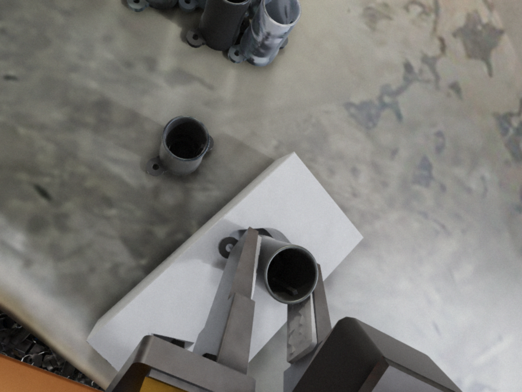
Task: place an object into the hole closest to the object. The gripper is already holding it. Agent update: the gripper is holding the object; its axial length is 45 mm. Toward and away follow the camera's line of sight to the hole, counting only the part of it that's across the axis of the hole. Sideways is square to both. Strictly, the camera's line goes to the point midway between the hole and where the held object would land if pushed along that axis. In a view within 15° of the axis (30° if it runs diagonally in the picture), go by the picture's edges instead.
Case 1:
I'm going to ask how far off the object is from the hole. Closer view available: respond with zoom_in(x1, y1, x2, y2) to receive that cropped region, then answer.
zoom_in(130, 140, 340, 350)
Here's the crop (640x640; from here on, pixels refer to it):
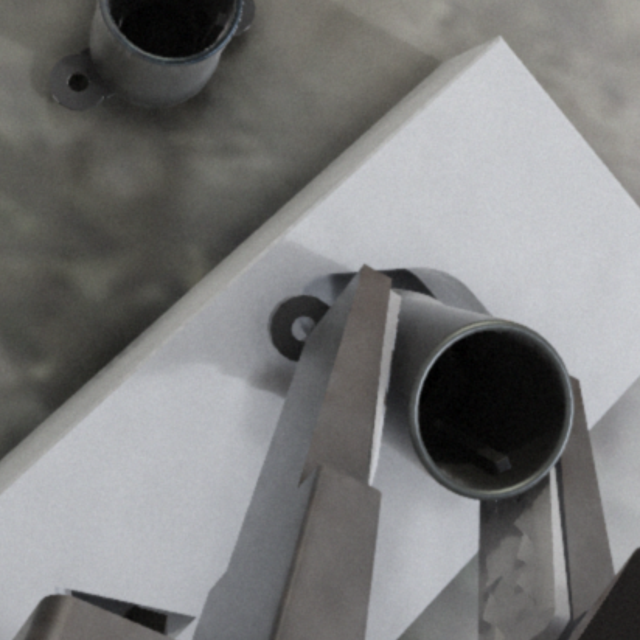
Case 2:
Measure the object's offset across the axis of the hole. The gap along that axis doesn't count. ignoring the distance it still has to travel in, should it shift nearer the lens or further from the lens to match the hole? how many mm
further from the lens, 7 mm
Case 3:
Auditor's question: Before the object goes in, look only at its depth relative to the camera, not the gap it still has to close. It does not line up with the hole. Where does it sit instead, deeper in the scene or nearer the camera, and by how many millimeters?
Nearer the camera, 7 mm
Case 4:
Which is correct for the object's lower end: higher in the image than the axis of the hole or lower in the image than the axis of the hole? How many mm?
Lower, 5 mm
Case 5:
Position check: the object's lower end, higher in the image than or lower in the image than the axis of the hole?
Lower
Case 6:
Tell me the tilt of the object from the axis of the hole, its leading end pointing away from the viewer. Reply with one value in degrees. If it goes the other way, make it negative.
0
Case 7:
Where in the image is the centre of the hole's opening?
(417, 342)
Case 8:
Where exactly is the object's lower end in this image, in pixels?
(388, 362)
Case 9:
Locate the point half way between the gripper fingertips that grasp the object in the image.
(442, 363)
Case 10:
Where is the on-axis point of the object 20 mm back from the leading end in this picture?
(428, 380)
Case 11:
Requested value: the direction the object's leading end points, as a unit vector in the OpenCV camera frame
[-0.29, 0.06, 0.96]
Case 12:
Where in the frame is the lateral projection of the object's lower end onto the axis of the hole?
(435, 348)
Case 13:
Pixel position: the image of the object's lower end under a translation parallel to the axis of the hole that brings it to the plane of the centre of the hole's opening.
(373, 355)
